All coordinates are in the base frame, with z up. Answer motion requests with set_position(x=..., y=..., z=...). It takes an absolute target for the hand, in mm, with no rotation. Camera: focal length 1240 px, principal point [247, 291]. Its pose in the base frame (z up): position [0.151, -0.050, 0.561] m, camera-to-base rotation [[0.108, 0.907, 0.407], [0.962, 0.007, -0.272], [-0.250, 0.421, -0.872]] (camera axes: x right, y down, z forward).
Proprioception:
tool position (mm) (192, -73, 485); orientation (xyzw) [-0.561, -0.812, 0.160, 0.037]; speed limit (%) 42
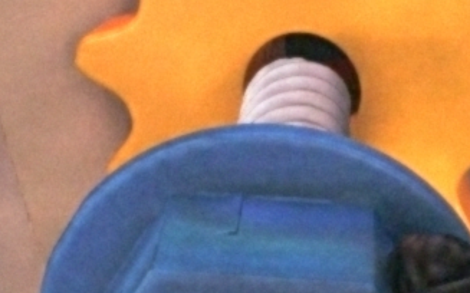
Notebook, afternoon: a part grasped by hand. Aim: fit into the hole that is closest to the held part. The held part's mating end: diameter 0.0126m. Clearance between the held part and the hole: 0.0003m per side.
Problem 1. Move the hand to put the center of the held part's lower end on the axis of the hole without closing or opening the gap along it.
set_position(x=192, y=-73, z=485)
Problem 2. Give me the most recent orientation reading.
[-0.561, -0.812, 0.160, 0.037]
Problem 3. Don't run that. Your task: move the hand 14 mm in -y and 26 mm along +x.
set_position(x=218, y=-87, z=485)
